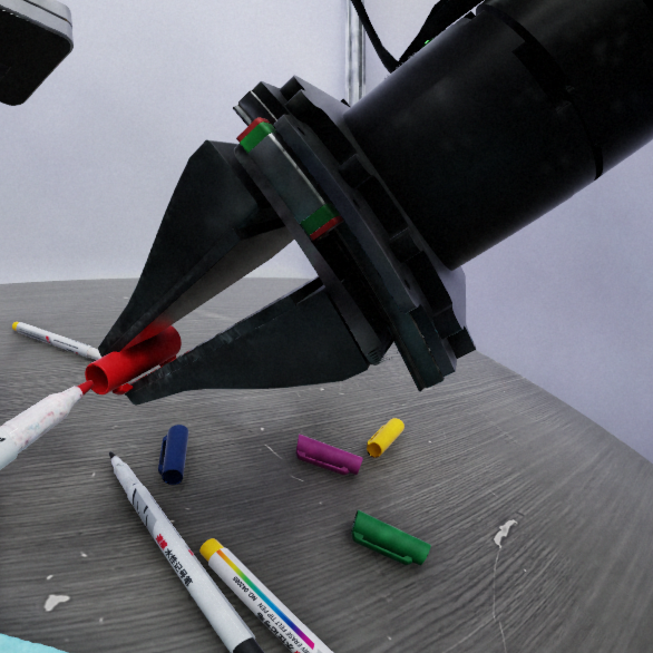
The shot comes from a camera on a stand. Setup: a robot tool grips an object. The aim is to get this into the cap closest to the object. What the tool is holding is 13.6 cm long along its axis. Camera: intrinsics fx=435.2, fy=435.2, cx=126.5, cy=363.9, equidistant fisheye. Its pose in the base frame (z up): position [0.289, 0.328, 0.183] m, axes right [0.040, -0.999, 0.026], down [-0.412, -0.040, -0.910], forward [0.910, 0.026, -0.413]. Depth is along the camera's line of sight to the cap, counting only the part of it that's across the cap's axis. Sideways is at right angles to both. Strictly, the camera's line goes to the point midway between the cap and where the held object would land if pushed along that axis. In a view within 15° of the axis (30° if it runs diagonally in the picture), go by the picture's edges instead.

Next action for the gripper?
Tilt the object's rear end 5° up in the image, pivoting on its leading end. Then slide it straight in.
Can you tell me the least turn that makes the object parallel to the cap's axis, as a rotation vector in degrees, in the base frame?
[3, 4, -2]
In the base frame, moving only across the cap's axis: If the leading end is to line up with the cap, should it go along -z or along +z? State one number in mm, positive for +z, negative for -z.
0.3
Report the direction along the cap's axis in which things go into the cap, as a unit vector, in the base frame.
[0.80, -0.60, 0.03]
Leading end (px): (92, 382)
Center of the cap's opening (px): (96, 379)
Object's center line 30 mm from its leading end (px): (21, 431)
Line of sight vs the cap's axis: 50°
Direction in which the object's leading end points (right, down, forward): [0.59, -0.42, 0.69]
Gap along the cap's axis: 1.7 mm
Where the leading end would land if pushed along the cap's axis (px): (96, 380)
